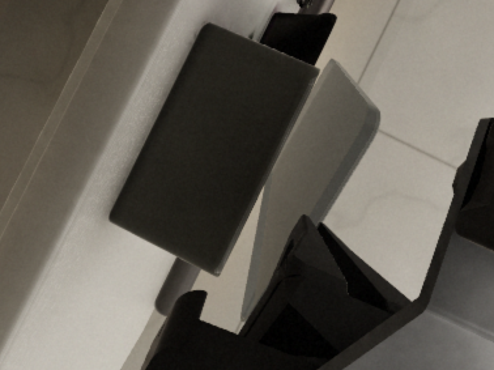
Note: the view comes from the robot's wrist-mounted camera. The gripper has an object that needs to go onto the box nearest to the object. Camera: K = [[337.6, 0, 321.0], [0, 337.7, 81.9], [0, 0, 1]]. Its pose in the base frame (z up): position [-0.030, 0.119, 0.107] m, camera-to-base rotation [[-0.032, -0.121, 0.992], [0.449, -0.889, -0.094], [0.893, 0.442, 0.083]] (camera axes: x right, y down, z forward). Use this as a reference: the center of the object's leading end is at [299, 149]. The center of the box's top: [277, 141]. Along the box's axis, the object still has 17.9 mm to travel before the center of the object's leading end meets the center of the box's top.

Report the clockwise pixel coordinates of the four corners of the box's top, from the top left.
[309, 69], [322, 68], [213, 288], [255, 177]
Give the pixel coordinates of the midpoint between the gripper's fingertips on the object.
[307, 228]
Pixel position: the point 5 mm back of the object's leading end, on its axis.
[304, 152]
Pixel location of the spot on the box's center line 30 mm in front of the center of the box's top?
[308, 156]
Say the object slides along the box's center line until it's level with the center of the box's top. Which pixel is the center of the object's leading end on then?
[279, 140]
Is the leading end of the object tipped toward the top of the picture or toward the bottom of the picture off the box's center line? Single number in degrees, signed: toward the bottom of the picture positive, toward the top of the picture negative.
-1
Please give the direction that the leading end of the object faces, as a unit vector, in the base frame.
[-0.08, 0.04, -1.00]
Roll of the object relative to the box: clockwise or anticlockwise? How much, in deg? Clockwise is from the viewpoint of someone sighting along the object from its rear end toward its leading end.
9 degrees anticlockwise
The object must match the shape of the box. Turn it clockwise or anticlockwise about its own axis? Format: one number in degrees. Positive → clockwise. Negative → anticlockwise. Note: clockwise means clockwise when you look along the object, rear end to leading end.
9
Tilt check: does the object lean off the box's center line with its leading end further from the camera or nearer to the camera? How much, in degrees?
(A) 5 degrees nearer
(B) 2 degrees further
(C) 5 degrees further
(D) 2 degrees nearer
A
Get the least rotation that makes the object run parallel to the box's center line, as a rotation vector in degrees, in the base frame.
[-3, -4, 0]
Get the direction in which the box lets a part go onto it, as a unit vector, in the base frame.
[0.00, 0.00, -1.00]
